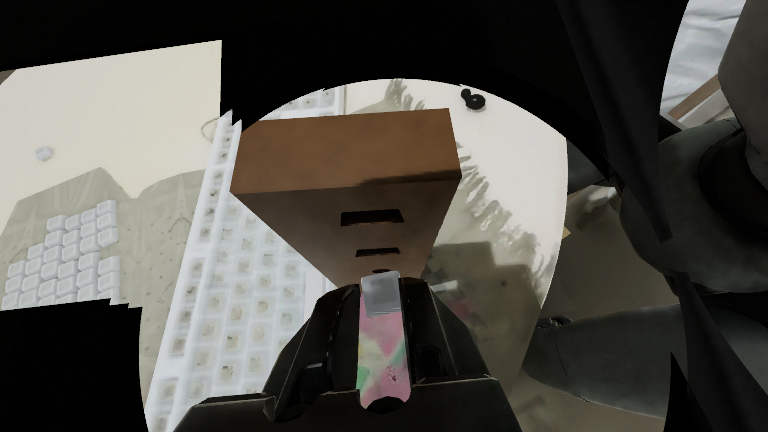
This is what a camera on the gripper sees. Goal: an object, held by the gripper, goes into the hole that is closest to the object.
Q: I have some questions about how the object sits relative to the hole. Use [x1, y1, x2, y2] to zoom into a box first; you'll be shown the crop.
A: [340, 230, 450, 340]
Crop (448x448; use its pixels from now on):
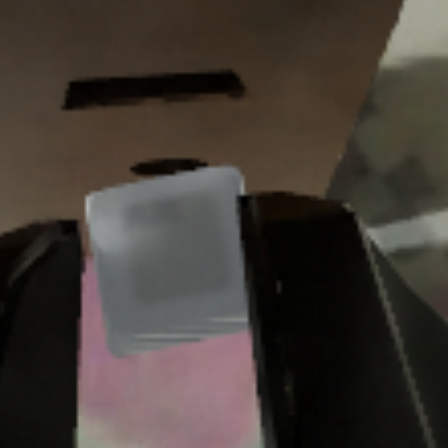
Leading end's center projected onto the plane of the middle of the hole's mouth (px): [156, 92]

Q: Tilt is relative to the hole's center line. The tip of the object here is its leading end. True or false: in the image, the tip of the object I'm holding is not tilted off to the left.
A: False

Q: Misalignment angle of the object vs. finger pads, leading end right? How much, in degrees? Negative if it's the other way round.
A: -6.3
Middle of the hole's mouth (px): [154, 90]
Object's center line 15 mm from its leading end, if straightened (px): [166, 329]
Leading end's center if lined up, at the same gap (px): [158, 170]
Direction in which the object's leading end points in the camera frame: [-0.19, -0.87, 0.45]
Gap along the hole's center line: 0.0083 m
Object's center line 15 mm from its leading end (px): [189, 325]
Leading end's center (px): [159, 171]
